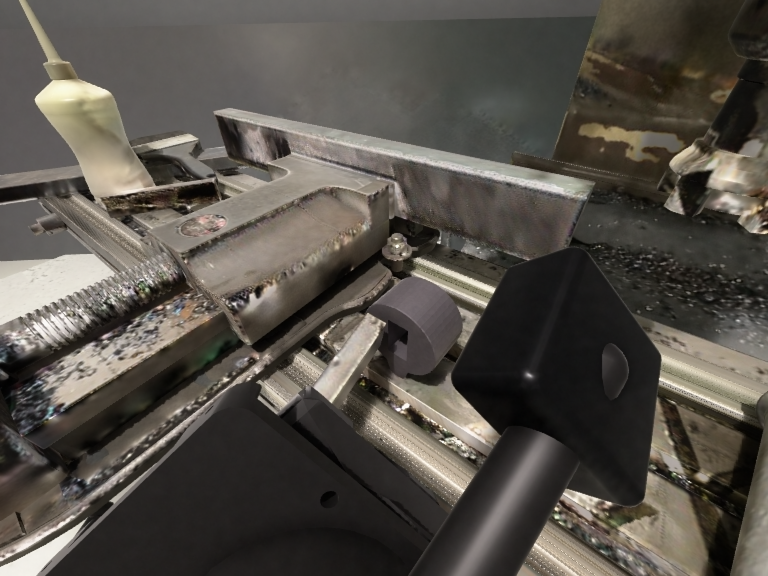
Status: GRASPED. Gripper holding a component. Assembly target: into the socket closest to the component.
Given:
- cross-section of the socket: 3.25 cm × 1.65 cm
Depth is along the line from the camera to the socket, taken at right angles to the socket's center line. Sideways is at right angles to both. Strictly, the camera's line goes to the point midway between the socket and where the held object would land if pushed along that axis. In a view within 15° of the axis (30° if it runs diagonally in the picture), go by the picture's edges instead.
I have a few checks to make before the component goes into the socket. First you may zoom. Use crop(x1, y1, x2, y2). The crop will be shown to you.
crop(300, 240, 470, 410)
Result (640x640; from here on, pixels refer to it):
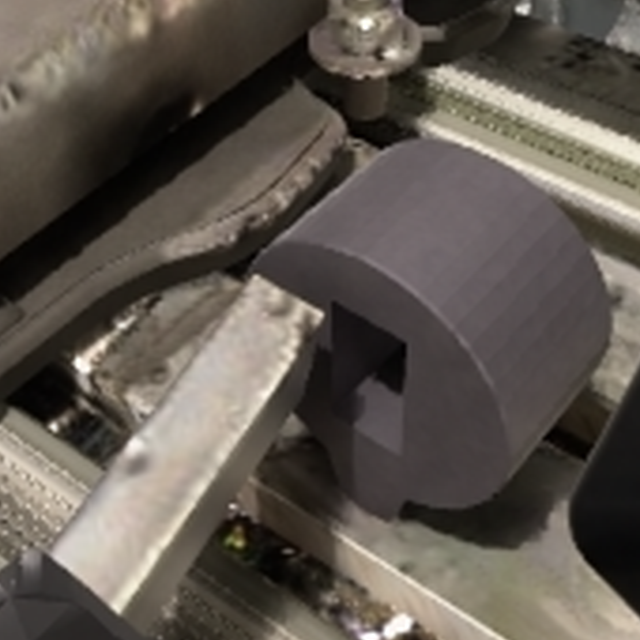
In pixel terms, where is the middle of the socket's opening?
[367, 380]
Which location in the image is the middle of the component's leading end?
[280, 337]
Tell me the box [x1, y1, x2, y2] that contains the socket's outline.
[331, 299, 406, 457]
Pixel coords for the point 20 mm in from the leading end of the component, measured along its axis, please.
[221, 420]
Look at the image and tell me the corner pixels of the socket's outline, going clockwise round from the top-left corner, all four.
[331, 299], [406, 342], [400, 457], [332, 414]
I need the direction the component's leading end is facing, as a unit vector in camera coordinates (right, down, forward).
[0.49, -0.64, 0.59]
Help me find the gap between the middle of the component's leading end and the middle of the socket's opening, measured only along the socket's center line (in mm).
6.7
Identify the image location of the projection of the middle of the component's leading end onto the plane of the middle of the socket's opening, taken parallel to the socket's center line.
[303, 316]
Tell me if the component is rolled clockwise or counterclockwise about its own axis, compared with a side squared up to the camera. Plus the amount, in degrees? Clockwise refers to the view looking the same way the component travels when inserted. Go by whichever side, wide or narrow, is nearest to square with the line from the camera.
11 deg counterclockwise
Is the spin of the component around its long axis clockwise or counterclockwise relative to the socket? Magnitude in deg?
14 deg clockwise
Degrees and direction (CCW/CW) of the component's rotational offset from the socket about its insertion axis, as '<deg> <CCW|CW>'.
14 CW
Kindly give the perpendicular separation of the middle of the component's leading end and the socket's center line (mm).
16.7
